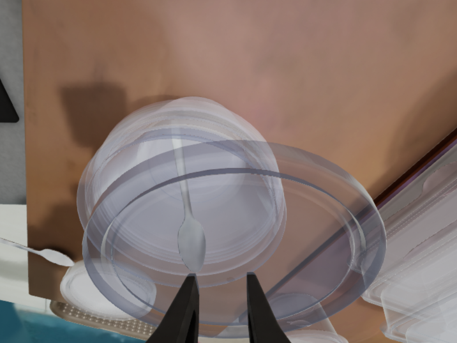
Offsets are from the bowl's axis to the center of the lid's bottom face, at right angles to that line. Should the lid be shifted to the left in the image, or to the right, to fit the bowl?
It should be shifted to the left.
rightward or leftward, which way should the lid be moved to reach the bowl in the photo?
leftward
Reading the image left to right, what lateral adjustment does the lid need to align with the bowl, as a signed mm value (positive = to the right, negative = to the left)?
-24.7 mm
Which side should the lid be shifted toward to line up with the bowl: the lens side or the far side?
the far side
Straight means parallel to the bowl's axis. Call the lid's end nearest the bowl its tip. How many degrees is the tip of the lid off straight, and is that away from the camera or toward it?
3°, toward the camera
